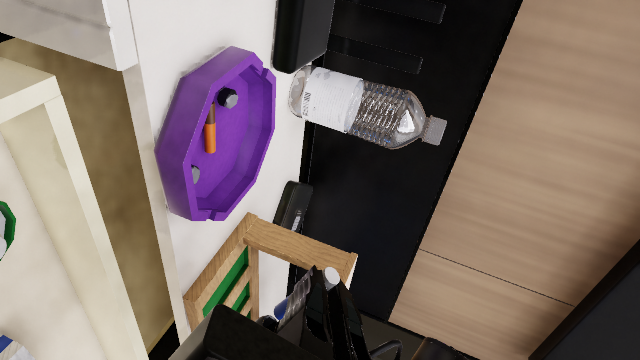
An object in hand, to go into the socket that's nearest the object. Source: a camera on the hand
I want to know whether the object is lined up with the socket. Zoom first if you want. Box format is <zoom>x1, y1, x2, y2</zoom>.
<zoom>210, 260, 310, 360</zoom>
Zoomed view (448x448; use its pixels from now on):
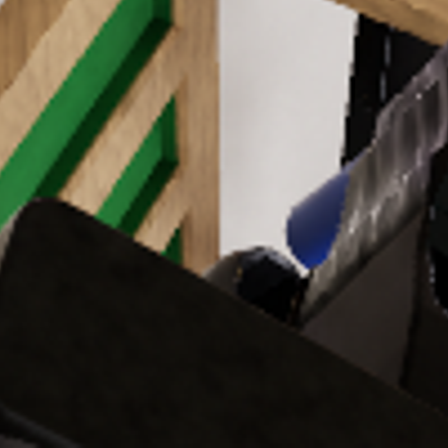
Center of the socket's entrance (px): (273, 296)
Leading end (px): (313, 239)
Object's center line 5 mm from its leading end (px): (337, 221)
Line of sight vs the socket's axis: 47°
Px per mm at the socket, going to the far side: 6.0
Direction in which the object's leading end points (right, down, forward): [-0.60, 0.58, 0.56]
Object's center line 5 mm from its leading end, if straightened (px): (341, 219)
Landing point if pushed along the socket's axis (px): (257, 277)
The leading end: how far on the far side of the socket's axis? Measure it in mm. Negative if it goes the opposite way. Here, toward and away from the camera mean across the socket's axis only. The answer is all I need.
-0.6
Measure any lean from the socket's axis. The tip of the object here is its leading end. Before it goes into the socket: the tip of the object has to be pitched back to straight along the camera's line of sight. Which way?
Toward the lens
